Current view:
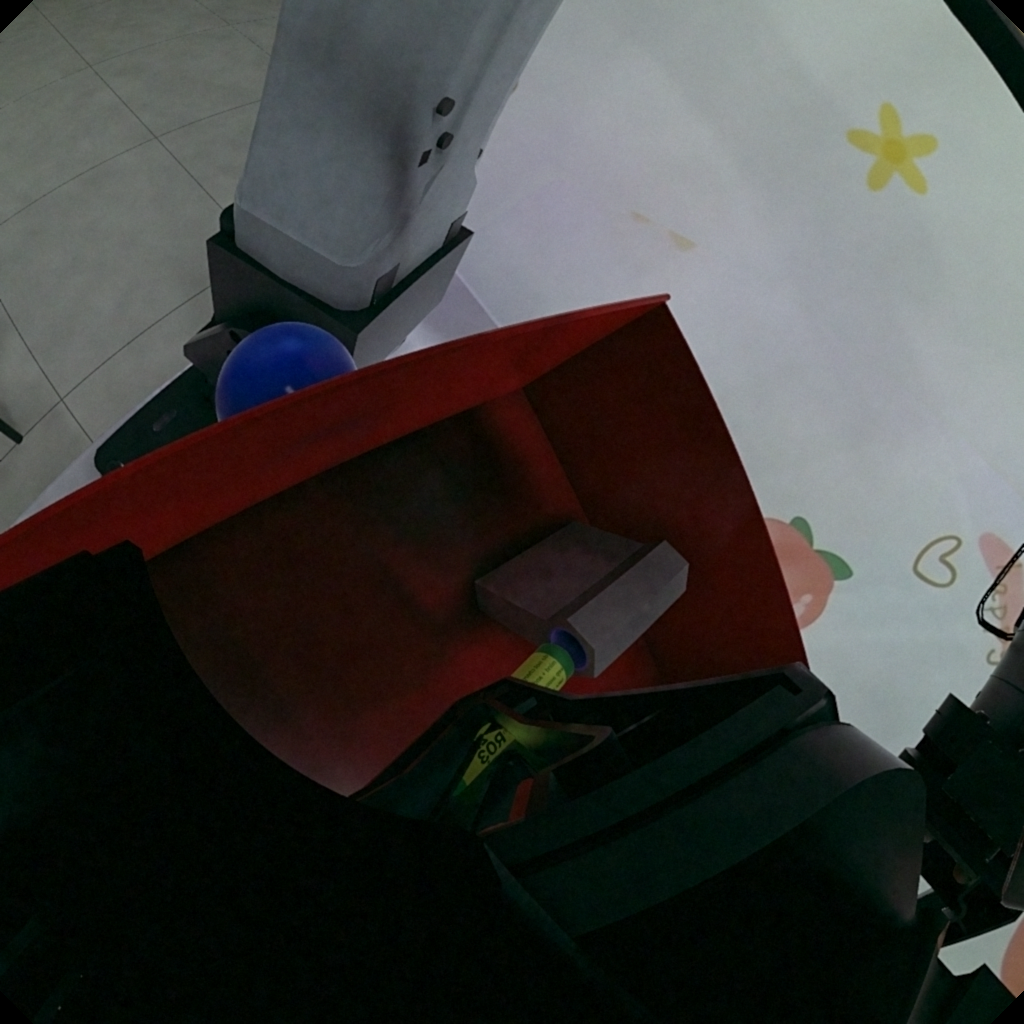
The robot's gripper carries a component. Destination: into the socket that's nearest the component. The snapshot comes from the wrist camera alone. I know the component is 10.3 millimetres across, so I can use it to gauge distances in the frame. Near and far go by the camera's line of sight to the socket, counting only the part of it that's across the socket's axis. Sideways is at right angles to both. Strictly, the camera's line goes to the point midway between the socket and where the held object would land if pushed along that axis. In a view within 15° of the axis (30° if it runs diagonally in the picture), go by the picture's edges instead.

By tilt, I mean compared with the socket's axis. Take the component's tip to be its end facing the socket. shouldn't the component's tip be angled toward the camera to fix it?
yes
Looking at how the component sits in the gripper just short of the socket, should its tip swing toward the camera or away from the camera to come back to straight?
Its tip should swing 7° toward the camera.
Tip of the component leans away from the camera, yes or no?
Yes
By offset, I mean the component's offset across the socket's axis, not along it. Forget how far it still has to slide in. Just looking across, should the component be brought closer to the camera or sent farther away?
closer
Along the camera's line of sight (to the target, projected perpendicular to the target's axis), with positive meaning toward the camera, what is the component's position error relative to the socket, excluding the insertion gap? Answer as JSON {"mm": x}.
{"mm": -2}
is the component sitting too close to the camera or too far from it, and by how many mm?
too far from the camera, 2 mm
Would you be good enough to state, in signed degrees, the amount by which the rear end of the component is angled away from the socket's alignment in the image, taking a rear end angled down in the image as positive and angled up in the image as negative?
+7°
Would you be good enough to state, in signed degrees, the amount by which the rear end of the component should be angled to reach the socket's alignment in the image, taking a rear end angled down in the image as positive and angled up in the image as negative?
-7°
